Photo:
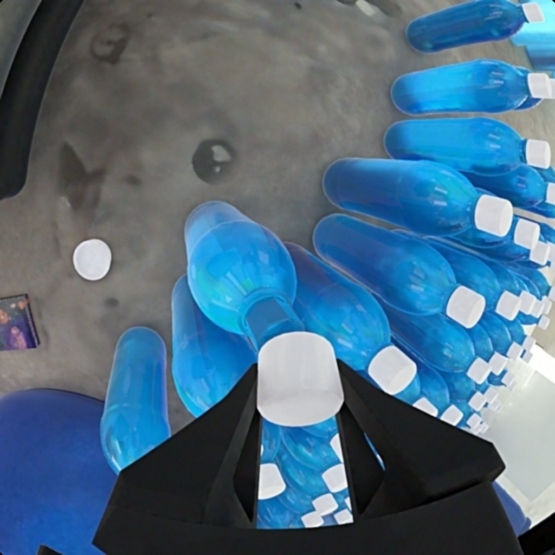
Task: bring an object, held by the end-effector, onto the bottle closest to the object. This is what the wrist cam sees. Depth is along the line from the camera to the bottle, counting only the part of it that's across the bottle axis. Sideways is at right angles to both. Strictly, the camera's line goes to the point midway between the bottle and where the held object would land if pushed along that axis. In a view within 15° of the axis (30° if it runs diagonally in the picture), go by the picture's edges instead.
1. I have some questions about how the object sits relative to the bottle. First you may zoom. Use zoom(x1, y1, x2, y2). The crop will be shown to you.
zoom(200, 300, 380, 480)
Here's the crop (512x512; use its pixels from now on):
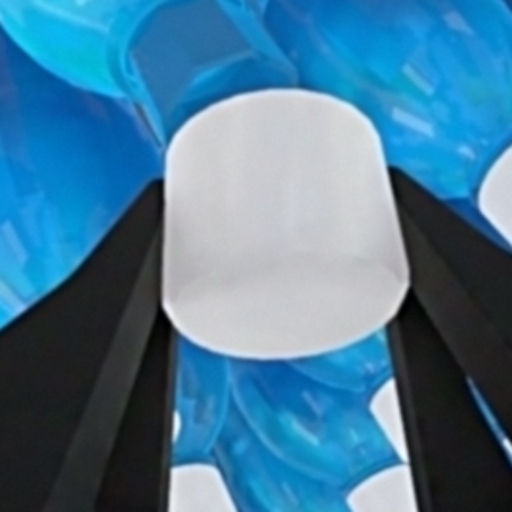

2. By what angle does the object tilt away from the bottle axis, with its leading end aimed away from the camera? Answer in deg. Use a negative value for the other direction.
-1

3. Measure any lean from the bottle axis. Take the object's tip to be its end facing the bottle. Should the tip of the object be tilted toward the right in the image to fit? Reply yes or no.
no

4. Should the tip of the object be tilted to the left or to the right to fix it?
The tip should be tilted to the left.

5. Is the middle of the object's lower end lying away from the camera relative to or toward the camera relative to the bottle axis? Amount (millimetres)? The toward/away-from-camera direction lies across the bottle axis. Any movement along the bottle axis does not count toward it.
toward, 3.6 mm

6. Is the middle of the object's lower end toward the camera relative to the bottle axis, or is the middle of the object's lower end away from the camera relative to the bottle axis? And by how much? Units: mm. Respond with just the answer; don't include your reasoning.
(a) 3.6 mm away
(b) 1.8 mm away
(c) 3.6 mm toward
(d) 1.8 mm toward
c
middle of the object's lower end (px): (273, 164)
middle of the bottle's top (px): (233, 115)
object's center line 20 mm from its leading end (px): (285, 284)
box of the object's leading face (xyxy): [166, 89, 380, 225]
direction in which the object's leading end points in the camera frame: [-0.03, -0.55, 0.83]
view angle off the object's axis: 51 degrees
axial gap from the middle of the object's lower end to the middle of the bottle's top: 17.7 mm
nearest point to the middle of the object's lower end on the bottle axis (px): (276, 182)
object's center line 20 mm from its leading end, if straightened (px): (337, 259)
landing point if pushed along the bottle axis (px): (230, 98)
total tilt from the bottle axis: 21 degrees
